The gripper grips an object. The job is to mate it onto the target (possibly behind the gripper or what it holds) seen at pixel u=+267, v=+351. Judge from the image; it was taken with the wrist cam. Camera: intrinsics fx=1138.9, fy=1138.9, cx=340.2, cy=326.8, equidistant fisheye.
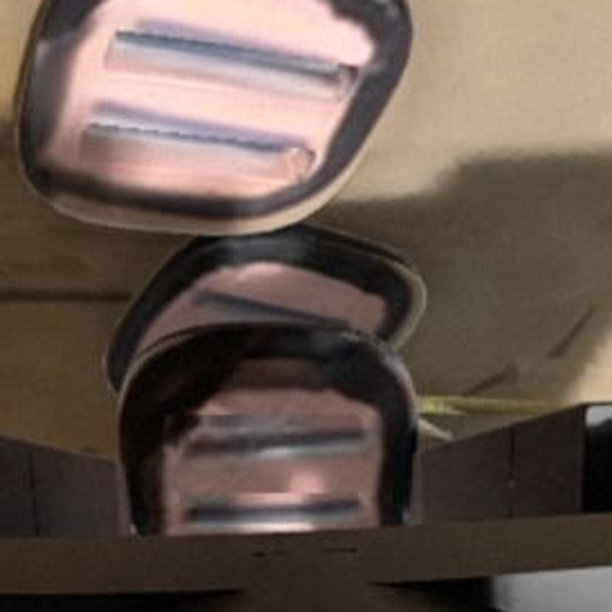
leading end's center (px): (268, 445)
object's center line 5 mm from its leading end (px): (268, 464)
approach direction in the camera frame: [-0.22, -0.79, 0.57]
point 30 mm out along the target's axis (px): (308, 523)
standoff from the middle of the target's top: 11.4 mm
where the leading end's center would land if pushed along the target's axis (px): (254, 385)
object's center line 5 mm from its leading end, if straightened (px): (274, 473)
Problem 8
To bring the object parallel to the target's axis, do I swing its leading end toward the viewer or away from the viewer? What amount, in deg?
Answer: 27° toward
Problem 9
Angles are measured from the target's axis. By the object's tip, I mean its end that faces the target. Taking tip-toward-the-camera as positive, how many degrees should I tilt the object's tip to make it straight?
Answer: 27 degrees
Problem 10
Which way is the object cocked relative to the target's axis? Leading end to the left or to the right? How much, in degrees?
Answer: 7° right
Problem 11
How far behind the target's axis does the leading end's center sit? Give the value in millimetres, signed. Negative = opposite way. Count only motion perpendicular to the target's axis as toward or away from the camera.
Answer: 8.4
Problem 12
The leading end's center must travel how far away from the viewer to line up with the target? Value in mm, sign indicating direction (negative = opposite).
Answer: -8.4
